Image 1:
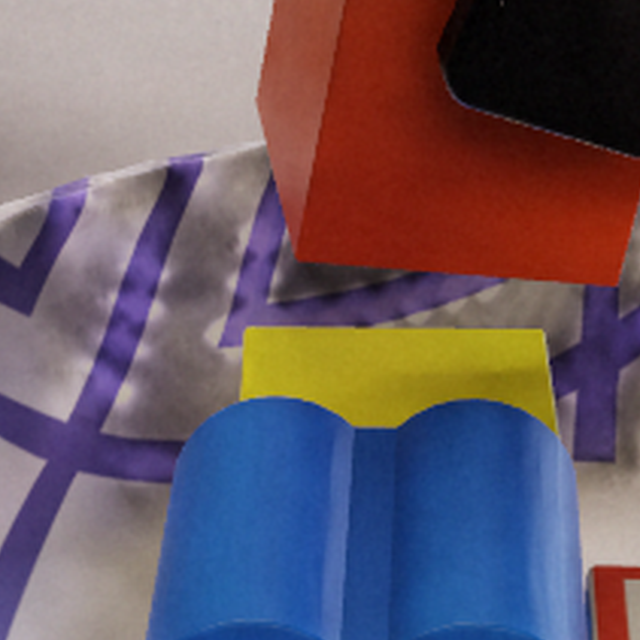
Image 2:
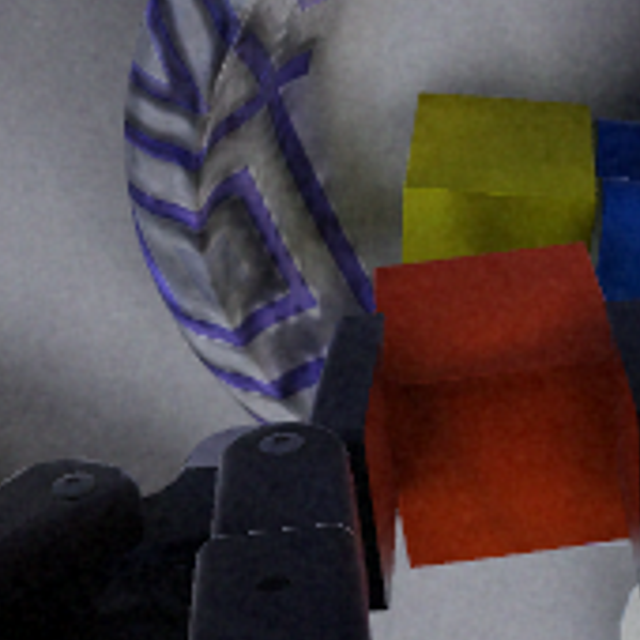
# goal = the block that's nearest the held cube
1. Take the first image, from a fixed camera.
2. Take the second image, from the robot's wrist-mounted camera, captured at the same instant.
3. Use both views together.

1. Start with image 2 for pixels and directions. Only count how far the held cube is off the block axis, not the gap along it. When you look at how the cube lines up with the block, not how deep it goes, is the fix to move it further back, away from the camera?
Yes

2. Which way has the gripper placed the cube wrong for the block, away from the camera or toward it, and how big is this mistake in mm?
Toward the camera, 2.7 mm.

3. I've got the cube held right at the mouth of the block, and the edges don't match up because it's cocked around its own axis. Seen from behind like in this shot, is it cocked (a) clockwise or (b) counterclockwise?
b

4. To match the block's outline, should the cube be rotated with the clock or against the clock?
with

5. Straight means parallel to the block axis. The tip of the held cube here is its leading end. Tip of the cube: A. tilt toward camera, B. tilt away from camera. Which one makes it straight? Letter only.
A

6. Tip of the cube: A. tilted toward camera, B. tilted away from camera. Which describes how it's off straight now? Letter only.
B

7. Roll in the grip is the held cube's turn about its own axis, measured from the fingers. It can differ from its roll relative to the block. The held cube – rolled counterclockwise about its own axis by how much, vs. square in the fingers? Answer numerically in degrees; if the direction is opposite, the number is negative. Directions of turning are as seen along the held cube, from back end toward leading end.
2

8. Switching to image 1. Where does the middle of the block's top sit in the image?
(397, 391)

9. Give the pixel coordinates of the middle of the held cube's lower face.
(431, 192)

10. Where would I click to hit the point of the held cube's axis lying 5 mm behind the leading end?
(441, 144)

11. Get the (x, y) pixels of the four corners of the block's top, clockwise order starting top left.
(242, 323), (546, 325), (566, 464), (235, 463)

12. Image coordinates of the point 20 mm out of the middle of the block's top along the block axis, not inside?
(401, 191)

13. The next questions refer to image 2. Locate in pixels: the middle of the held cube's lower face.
(489, 342)

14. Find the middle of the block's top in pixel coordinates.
(494, 270)

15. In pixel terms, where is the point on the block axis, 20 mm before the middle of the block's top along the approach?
(491, 358)

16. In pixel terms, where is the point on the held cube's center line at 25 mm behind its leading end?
(507, 451)

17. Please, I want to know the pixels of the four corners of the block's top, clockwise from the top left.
(402, 187), (598, 200), (577, 346), (399, 335)

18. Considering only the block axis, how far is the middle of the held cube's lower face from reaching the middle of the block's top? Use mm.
19.7 mm

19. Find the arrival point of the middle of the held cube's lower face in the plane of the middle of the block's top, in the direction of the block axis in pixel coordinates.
(491, 256)

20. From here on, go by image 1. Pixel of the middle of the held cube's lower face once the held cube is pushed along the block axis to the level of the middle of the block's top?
(426, 388)
